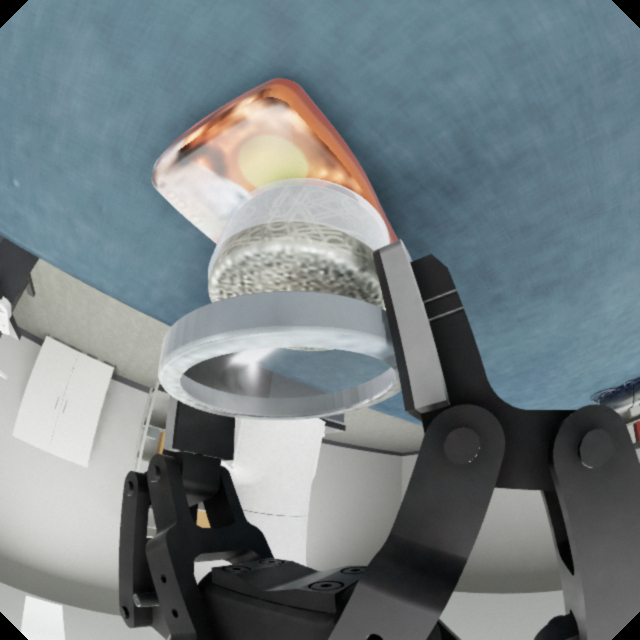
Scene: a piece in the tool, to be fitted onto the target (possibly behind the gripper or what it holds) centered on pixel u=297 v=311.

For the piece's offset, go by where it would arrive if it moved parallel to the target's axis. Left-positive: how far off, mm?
0.9 mm

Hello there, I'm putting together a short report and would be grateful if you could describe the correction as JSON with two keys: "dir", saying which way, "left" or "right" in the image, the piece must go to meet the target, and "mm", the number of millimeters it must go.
{"dir": "right", "mm": 0.9}

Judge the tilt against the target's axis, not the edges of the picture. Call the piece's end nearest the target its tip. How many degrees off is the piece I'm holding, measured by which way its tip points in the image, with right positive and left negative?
-9°

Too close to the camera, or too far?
Too close.

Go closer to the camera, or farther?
Farther.

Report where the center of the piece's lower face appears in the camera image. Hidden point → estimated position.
(286, 364)

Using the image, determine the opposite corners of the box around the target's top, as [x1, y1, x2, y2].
[207, 243, 390, 352]

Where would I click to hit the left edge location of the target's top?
(208, 298)

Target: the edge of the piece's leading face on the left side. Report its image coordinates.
(168, 363)

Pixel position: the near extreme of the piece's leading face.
(296, 290)

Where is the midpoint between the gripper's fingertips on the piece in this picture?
(287, 318)

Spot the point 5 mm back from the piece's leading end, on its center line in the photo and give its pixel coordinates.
(287, 383)

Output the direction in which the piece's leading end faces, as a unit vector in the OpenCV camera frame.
[-0.08, -0.85, 0.52]

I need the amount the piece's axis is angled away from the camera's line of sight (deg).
67

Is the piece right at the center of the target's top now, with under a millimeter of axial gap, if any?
No

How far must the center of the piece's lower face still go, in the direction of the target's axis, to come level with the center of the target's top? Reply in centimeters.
1.97 cm

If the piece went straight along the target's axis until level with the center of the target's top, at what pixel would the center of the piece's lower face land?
(295, 301)
